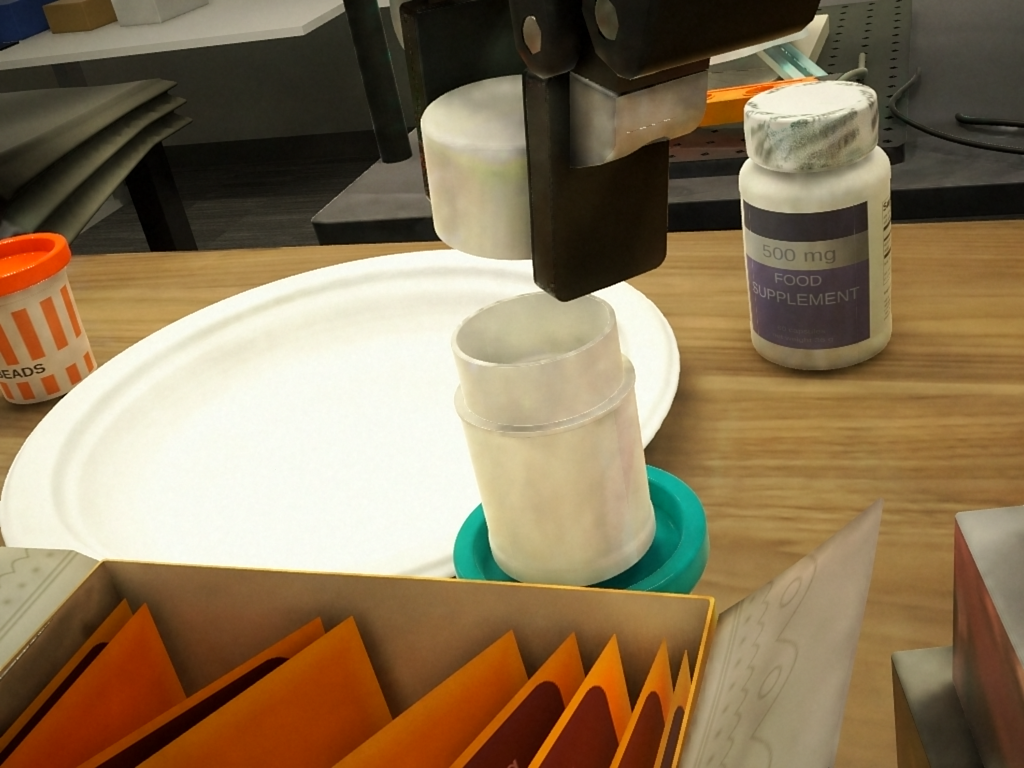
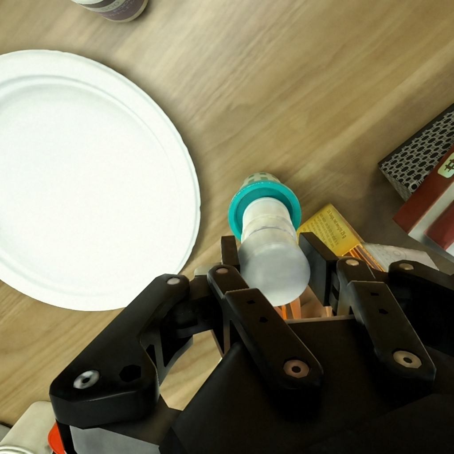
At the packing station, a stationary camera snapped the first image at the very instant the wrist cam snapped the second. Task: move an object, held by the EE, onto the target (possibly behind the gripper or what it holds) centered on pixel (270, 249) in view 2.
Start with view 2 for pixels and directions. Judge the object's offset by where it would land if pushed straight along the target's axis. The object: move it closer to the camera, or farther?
Farther
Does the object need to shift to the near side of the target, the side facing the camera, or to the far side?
far
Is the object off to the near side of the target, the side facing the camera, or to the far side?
near
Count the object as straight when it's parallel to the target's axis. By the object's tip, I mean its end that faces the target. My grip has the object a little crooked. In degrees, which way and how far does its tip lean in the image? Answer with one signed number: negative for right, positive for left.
7.2°
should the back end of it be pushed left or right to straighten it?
left
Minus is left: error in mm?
-1.7 mm
